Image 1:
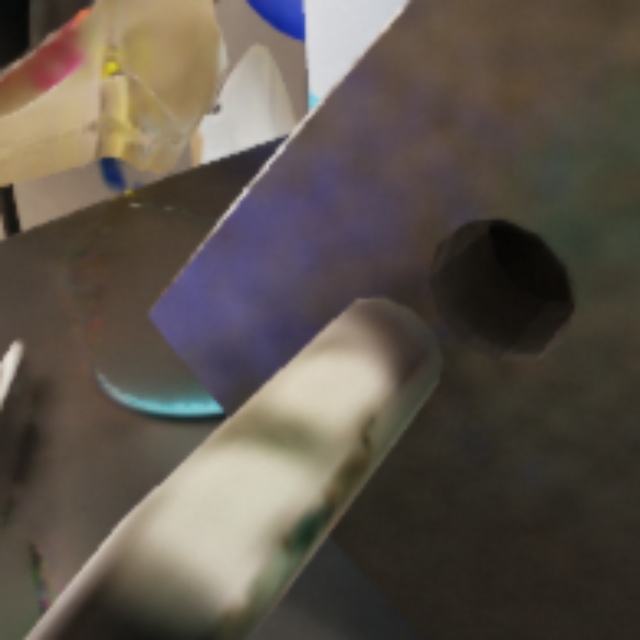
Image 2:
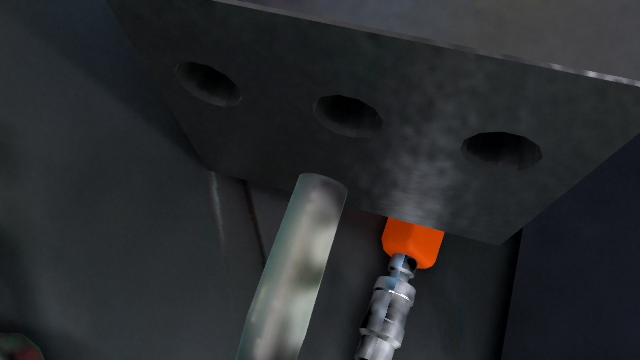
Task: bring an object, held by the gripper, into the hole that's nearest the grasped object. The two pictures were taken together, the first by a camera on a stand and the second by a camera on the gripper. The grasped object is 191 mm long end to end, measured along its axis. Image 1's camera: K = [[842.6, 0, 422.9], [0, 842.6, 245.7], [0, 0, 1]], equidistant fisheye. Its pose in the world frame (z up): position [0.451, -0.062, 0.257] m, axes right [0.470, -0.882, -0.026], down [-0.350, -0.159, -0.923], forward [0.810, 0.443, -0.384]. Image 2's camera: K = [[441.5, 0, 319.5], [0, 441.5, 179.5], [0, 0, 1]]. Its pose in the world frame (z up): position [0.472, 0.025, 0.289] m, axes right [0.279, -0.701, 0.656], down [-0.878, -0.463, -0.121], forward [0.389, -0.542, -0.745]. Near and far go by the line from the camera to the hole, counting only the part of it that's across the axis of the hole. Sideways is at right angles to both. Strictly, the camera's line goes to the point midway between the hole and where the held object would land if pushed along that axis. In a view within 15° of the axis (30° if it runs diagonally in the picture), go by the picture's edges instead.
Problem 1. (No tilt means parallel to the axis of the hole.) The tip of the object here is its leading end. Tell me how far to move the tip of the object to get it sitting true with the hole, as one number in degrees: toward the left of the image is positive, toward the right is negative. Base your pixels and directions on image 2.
2°
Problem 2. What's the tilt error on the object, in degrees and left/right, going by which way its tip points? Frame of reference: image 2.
2° right
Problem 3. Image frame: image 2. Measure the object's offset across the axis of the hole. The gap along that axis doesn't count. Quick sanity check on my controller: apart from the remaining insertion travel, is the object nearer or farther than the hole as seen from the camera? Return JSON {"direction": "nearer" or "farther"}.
{"direction": "nearer"}
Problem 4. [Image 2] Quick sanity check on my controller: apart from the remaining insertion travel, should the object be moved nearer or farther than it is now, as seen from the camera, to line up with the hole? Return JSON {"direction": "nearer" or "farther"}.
{"direction": "farther"}
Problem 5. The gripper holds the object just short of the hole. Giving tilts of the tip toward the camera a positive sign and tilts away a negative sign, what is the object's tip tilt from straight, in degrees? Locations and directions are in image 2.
+5°
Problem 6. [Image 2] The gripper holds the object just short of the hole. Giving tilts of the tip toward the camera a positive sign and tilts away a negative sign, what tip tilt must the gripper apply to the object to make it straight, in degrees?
-5°
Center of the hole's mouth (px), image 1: (499, 293)
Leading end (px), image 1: (389, 348)
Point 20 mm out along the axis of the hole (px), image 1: (412, 379)
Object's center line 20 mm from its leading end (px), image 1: (265, 484)
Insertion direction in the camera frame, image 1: [0.47, -0.35, 0.81]
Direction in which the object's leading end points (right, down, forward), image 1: [0.44, -0.43, 0.79]
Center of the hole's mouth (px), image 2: (347, 117)
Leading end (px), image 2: (323, 183)
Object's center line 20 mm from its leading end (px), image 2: (292, 273)
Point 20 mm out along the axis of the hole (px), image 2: (323, 192)
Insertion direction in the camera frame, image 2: [0.28, -0.88, 0.39]
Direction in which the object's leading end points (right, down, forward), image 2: [0.31, -0.90, 0.31]
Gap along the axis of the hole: 19.5 mm
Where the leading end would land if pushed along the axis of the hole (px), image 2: (347, 109)
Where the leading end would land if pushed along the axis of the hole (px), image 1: (478, 269)
